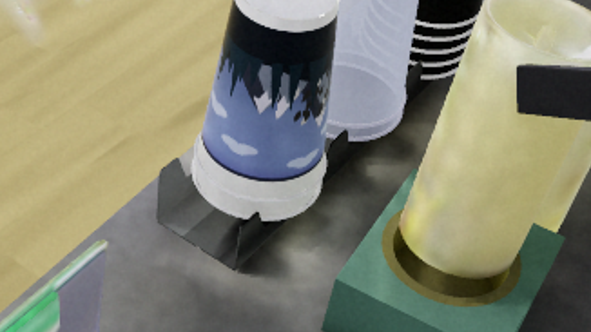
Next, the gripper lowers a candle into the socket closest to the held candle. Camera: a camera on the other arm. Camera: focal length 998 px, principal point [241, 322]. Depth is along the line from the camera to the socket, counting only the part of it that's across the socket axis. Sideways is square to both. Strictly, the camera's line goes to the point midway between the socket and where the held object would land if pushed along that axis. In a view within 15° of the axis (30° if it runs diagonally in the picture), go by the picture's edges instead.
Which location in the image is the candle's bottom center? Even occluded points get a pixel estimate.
[456, 239]
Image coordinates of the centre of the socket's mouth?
[451, 251]
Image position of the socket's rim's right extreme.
[508, 273]
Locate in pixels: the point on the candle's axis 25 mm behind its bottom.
[470, 207]
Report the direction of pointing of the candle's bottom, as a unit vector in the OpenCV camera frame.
[-0.19, 0.70, 0.69]
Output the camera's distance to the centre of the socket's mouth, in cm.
63.7 cm
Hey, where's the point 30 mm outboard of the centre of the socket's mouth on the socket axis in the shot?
[465, 218]
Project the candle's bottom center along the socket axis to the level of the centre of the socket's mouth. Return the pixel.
[450, 253]
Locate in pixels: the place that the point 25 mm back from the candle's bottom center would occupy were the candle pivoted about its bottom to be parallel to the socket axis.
[467, 210]
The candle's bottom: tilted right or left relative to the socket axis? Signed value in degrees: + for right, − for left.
-2
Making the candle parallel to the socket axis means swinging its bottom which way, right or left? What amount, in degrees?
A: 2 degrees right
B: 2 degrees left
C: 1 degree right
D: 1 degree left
A
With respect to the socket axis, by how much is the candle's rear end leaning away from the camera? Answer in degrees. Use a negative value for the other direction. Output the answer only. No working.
8
